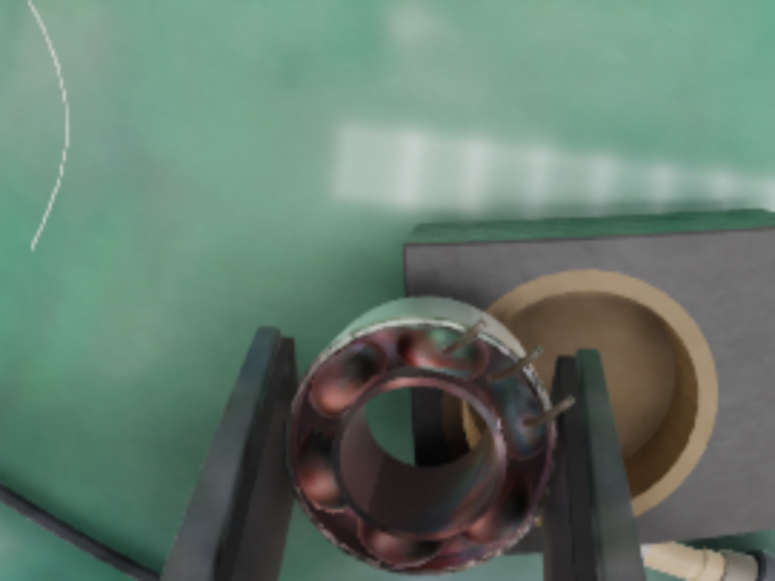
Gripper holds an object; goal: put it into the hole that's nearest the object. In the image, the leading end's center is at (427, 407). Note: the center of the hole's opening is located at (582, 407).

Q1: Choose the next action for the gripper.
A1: Tilt the object's back end 2° left and 5° to the far side, pivoting on its leading end. Shift the object 31.3 mm right and 5.2 mm to the far side. Then guide it straight in.
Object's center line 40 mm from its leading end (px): (417, 467)
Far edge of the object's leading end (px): (441, 510)
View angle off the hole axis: 20°
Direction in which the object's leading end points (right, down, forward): [-0.04, 0.08, 1.00]
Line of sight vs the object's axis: 14°
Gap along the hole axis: 3.7 mm
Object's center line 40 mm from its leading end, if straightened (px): (411, 490)
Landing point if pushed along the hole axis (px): (428, 401)
